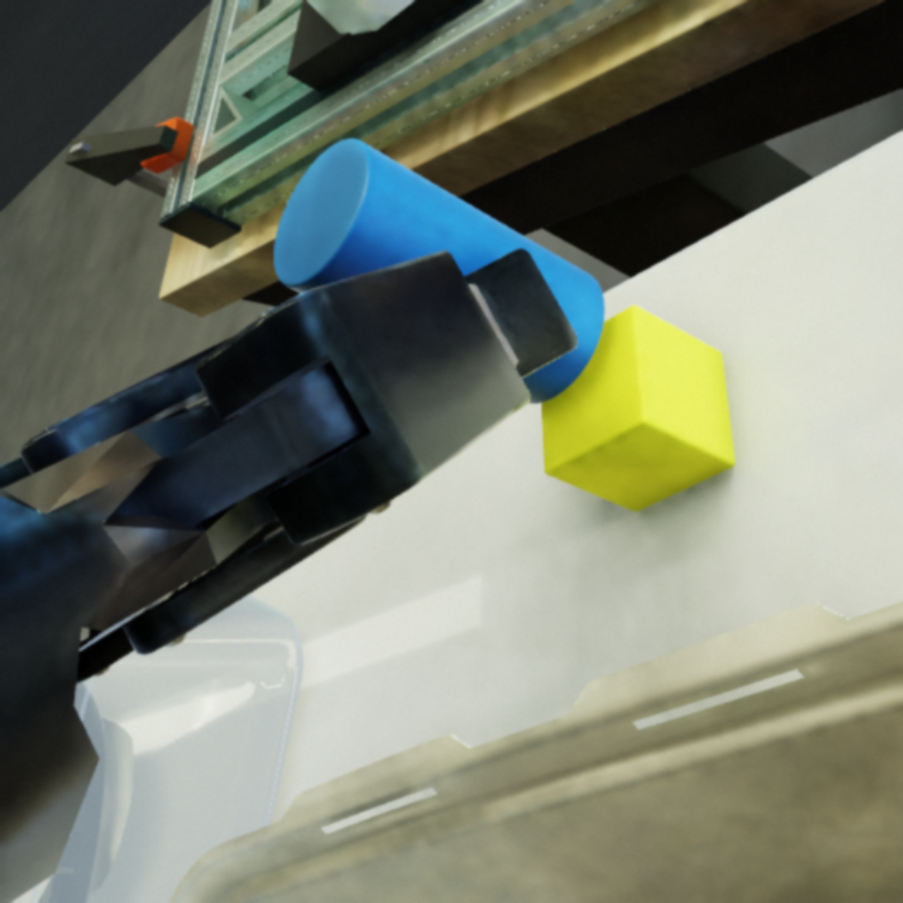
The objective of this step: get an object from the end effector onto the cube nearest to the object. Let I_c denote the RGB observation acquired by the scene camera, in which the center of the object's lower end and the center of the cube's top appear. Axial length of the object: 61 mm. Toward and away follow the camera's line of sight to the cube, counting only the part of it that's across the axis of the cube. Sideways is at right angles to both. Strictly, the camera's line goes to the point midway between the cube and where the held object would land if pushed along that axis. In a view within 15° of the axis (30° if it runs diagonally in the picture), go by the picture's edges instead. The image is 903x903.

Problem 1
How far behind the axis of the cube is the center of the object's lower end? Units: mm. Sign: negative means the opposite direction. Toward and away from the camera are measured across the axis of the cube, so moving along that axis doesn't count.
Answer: +13.9

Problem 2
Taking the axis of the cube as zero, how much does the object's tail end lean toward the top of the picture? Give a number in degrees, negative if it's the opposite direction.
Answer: +1

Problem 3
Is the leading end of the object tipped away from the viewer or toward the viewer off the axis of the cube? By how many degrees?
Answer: 1° toward

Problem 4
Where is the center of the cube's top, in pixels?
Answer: x=587, y=388

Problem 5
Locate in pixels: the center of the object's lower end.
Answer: x=554, y=337

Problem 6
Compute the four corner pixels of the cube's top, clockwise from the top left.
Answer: x=536, y=359, x=634, y=300, x=644, y=421, x=541, y=475

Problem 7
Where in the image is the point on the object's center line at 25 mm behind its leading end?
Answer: x=464, y=289

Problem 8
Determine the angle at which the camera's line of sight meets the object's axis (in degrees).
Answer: 54

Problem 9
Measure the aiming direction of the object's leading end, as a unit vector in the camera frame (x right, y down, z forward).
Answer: [0.76, 0.34, 0.56]

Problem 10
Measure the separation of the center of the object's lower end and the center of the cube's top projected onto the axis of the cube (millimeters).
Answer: 3.0

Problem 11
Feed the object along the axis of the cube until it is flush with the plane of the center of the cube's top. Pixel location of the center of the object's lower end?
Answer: x=564, y=343

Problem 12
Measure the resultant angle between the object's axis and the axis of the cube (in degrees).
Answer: 1
